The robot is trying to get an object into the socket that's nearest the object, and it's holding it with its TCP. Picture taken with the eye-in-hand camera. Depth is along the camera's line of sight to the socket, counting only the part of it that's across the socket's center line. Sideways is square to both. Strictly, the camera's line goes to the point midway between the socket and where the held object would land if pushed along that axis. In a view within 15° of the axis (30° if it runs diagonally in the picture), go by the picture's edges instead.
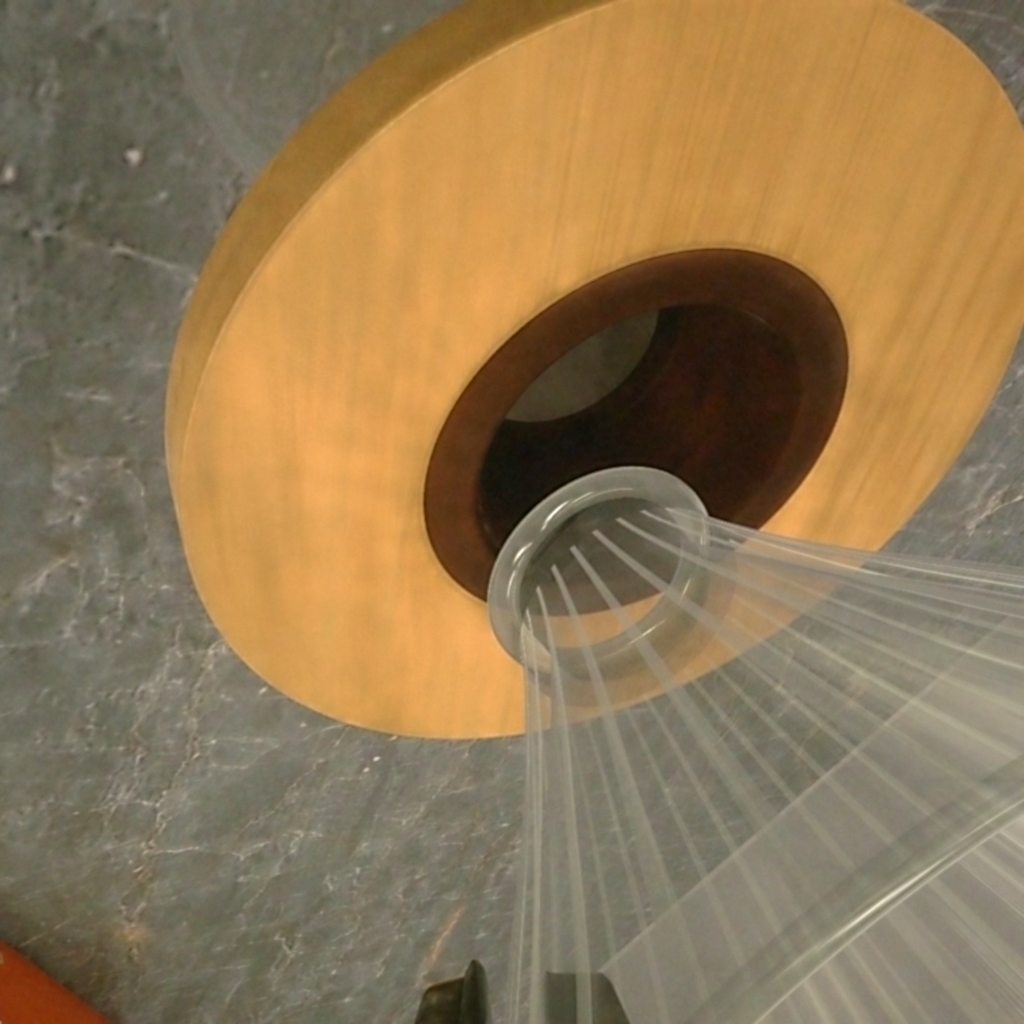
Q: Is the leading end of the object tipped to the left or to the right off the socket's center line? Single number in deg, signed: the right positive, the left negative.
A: -7
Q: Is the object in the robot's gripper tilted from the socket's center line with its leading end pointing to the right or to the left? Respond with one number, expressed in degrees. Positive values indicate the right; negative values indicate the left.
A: -7
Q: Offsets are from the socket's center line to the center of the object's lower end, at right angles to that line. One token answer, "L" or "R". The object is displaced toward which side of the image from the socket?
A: L
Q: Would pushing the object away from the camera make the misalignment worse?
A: Yes
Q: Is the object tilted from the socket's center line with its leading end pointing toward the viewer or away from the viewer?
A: away
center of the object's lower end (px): (598, 570)
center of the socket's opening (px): (645, 457)
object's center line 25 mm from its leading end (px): (691, 686)
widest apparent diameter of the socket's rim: 356 px
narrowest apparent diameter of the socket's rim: 227 px
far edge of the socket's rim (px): (694, 545)
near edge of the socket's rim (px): (582, 344)
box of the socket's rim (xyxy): [482, 307, 800, 581]
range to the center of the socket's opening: 14.5 cm
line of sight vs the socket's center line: 50°
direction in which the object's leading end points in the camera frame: [-0.39, -0.51, 0.77]
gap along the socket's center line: 5 mm
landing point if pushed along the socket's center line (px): (582, 544)
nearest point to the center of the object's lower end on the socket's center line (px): (662, 482)
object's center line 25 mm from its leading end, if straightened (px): (681, 713)
